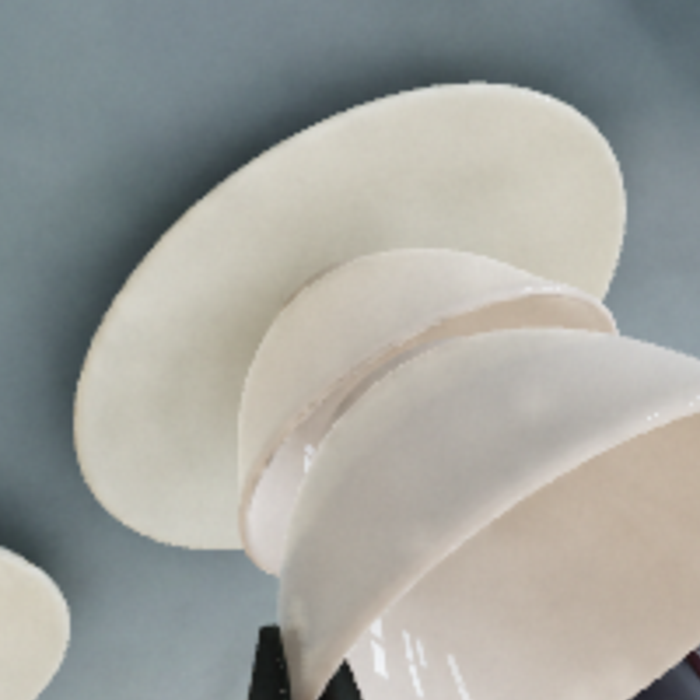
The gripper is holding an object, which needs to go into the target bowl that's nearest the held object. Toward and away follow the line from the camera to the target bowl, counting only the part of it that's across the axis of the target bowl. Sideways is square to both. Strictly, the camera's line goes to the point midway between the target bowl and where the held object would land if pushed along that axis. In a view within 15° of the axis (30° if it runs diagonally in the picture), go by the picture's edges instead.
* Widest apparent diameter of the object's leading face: 223 px
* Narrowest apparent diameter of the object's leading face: 129 px
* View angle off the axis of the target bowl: 64.3°
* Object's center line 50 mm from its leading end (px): (558, 611)

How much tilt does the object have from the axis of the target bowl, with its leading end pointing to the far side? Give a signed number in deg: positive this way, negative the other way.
+5.9

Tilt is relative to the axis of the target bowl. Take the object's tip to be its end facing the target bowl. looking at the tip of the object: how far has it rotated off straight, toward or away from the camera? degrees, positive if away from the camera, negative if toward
+5.9°
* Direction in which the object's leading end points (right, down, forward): [-0.38, -0.57, 0.73]
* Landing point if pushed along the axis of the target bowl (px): (404, 409)
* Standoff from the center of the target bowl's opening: 5.0 mm
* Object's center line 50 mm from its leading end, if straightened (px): (556, 623)
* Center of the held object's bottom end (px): (416, 425)

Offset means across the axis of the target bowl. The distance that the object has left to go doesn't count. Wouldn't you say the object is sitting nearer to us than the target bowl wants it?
Yes
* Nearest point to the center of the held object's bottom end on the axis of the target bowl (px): (447, 470)

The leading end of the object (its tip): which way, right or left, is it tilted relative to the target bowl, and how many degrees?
Left, 1.9°

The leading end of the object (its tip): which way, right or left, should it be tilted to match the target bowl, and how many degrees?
Right, 1.9°
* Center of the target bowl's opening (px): (437, 455)
